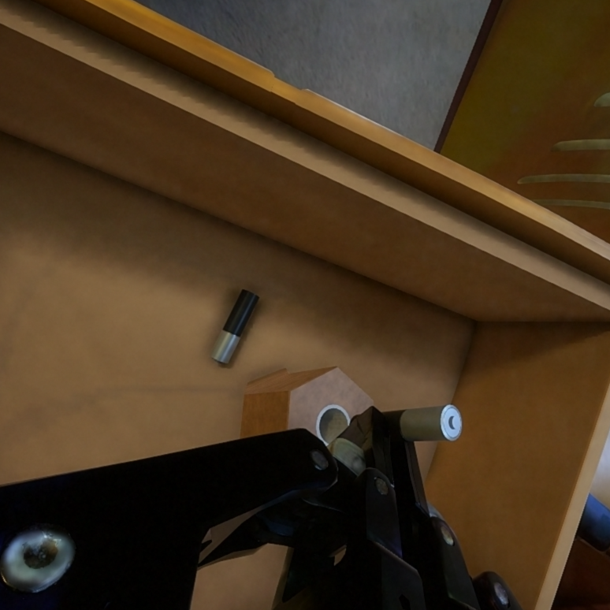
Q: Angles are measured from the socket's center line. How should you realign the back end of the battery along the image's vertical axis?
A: Tilt it down
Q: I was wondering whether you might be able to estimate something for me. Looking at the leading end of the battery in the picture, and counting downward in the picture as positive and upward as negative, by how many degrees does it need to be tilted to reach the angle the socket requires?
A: -4°
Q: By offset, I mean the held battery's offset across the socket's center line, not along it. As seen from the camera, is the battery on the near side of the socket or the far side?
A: near
